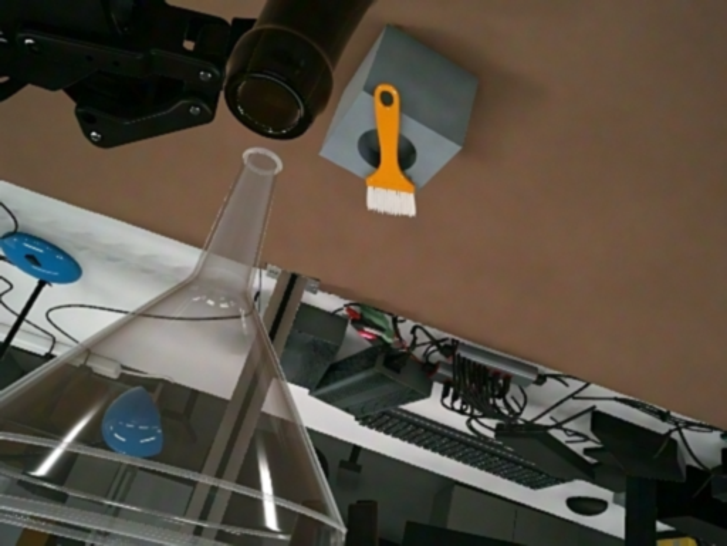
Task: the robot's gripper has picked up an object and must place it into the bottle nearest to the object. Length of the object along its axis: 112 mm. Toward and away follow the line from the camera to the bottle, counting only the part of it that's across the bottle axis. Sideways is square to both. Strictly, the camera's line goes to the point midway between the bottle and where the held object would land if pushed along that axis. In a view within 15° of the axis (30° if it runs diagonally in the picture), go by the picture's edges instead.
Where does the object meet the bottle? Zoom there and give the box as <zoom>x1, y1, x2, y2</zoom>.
<zoom>150, 40, 380, 270</zoom>
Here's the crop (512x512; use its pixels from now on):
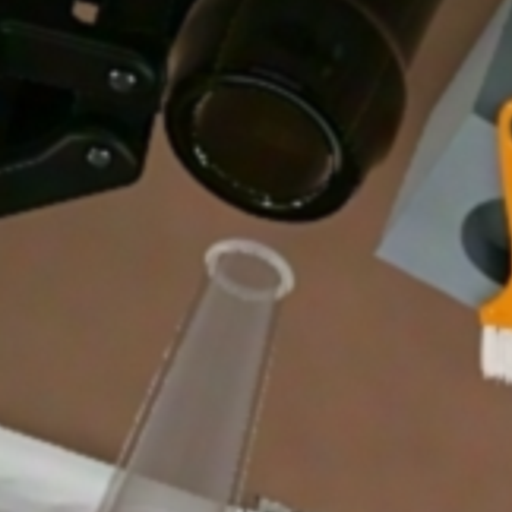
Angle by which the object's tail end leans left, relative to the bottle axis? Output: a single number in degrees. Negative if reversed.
-5
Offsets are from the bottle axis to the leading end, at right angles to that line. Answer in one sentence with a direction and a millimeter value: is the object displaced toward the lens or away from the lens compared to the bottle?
It is displaced 8.4 mm away from the lens.
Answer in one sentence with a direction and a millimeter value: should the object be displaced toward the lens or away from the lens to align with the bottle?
It should be displaced 8.4 mm toward the lens.
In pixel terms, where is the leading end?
(251, 266)
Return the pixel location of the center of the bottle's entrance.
(259, 149)
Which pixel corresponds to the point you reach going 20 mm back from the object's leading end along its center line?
(211, 384)
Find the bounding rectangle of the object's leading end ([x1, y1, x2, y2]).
[207, 236, 294, 295]
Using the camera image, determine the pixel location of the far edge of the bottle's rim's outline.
(240, 192)
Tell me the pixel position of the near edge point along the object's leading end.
(263, 242)
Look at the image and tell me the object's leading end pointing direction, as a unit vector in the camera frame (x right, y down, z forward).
[0.19, -0.86, 0.48]
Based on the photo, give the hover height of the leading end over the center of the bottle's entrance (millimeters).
12.2
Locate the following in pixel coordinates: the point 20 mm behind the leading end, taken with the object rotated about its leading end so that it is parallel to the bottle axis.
(199, 378)
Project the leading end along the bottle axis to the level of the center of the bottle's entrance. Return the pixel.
(279, 203)
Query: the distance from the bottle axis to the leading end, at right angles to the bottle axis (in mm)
10.1
